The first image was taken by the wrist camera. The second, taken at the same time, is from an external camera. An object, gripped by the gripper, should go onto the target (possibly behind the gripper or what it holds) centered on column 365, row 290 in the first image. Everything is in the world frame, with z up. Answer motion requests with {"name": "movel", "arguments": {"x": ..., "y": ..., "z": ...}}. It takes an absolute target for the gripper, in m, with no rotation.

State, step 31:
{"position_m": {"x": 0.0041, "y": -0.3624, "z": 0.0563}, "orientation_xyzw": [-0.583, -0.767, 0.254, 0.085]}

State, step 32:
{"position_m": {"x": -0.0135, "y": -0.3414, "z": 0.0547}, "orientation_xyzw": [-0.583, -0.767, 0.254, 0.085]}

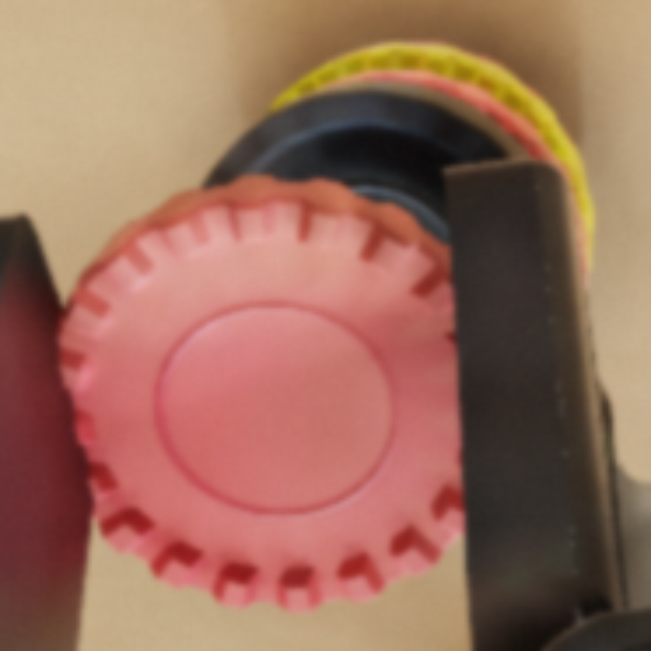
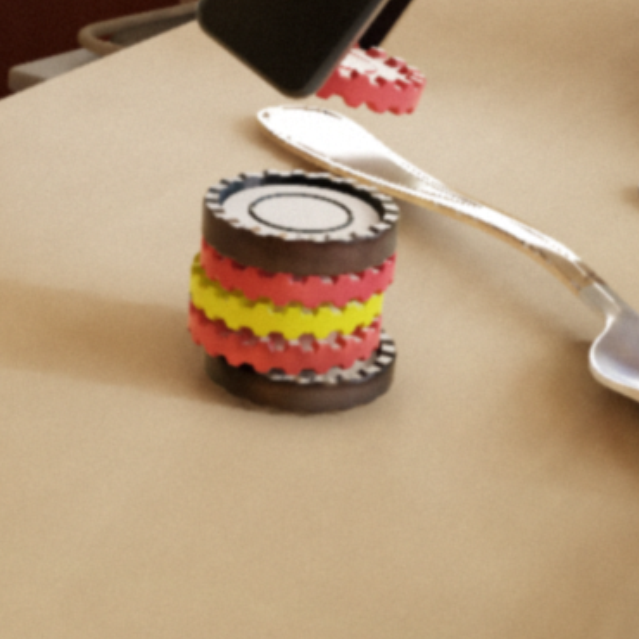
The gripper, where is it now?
{"x": -0.0135, "y": -0.3414, "z": 0.0547}
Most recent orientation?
[-0.583, -0.767, 0.254, 0.085]
